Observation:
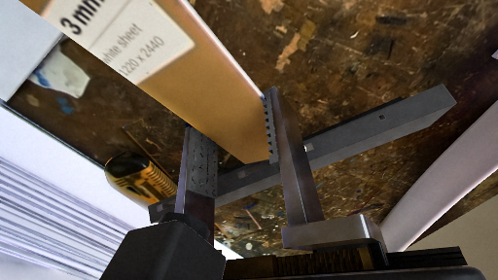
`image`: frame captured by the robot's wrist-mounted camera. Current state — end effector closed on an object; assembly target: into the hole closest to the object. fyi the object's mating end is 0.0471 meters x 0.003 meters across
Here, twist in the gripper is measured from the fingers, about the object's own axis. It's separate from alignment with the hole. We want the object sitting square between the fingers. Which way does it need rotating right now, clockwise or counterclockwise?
It needs rotating counterclockwise, by 6°.
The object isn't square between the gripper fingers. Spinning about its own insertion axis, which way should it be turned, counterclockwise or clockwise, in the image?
counterclockwise
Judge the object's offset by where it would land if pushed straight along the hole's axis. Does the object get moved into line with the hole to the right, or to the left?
left
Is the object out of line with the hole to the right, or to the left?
right
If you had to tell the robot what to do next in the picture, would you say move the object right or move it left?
I'd say move it left.
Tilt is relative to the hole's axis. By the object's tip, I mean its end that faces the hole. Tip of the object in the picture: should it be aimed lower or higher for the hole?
higher
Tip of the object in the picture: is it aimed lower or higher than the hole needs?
lower
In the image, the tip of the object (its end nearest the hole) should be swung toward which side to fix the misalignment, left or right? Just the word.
left
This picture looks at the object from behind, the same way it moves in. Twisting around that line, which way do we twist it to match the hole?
Counterclockwise.
